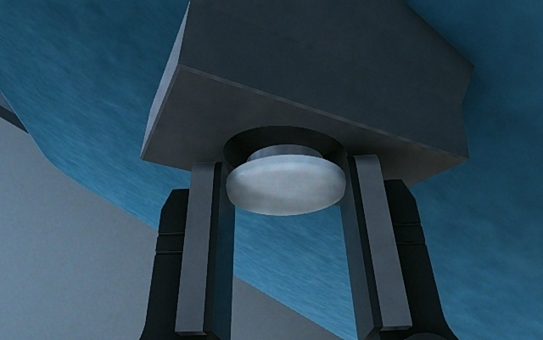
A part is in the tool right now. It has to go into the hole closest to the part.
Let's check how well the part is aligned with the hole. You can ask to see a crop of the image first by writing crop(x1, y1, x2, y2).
crop(200, 40, 400, 240)
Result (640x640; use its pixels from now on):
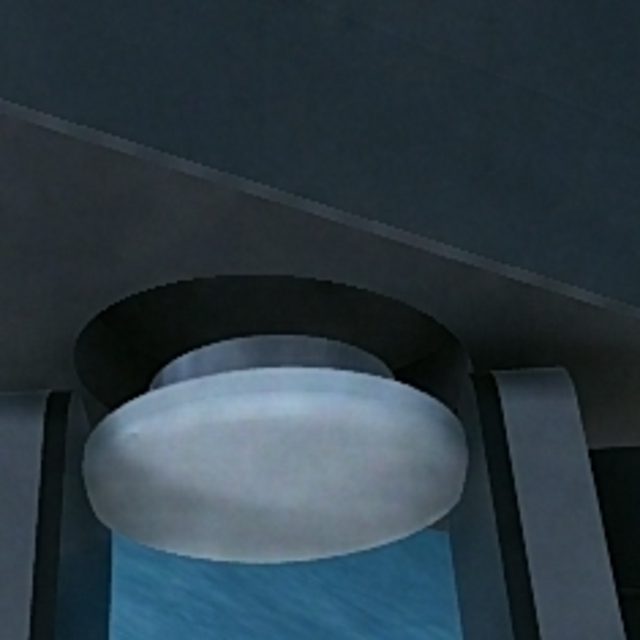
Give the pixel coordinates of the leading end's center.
x=271, y=396
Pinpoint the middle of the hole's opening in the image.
x=271, y=377
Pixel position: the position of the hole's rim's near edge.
x=276, y=275
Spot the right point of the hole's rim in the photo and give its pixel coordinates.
x=470, y=388
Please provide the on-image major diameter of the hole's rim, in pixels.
399 px
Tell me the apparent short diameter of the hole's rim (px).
178 px
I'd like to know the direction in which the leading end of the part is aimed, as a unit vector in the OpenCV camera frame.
[-0.03, -0.90, 0.44]
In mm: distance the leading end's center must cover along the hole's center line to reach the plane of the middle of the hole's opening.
2 mm
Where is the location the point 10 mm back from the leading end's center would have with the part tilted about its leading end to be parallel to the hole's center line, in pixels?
x=264, y=518
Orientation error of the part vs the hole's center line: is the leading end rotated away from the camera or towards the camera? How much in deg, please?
Away, 2 degrees
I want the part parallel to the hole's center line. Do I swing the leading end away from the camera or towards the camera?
Towards
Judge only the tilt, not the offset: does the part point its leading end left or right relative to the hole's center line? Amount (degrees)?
Left, 5 degrees
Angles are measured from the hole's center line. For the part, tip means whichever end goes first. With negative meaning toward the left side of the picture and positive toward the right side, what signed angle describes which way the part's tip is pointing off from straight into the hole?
-5°
